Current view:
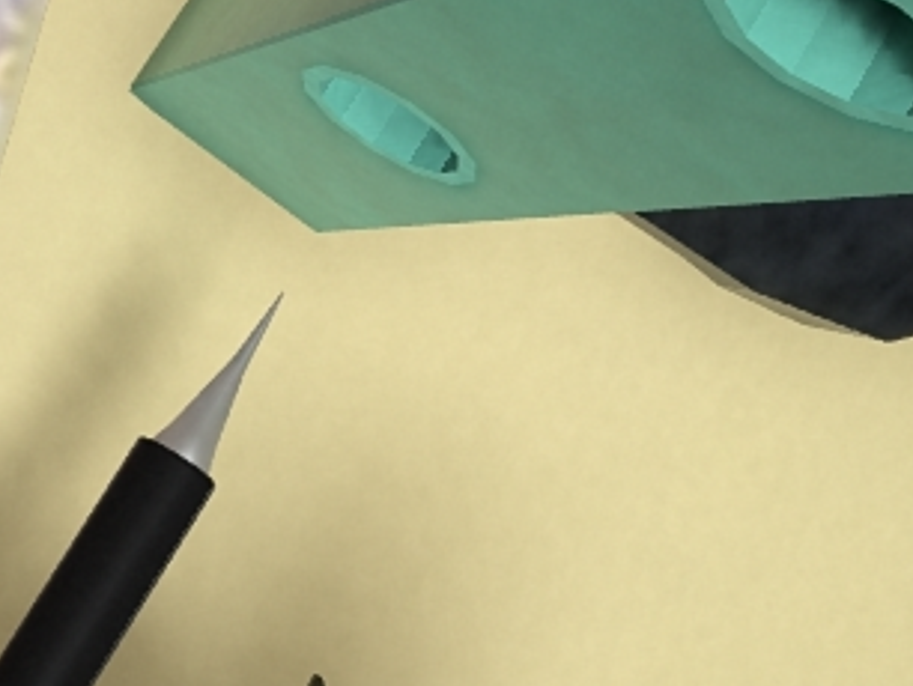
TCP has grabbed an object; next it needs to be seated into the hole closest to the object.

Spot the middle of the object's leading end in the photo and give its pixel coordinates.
[284, 291]
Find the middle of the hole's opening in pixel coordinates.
[388, 126]
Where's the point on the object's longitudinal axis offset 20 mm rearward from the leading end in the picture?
[132, 533]
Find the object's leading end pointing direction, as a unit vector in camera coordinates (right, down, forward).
[0.53, -0.81, 0.23]
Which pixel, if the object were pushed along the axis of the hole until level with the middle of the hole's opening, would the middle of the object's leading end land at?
[395, 115]
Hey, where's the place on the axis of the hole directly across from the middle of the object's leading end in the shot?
[279, 298]
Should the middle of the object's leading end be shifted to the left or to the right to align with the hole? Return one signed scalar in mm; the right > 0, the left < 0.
0.0
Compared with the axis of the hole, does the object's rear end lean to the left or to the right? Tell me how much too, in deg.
0°
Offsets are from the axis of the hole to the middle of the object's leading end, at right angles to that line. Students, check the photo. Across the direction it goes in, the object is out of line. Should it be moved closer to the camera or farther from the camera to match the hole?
Farther
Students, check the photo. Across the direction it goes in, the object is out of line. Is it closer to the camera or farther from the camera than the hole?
Closer
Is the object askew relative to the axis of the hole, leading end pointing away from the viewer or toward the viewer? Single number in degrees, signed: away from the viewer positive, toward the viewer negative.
0
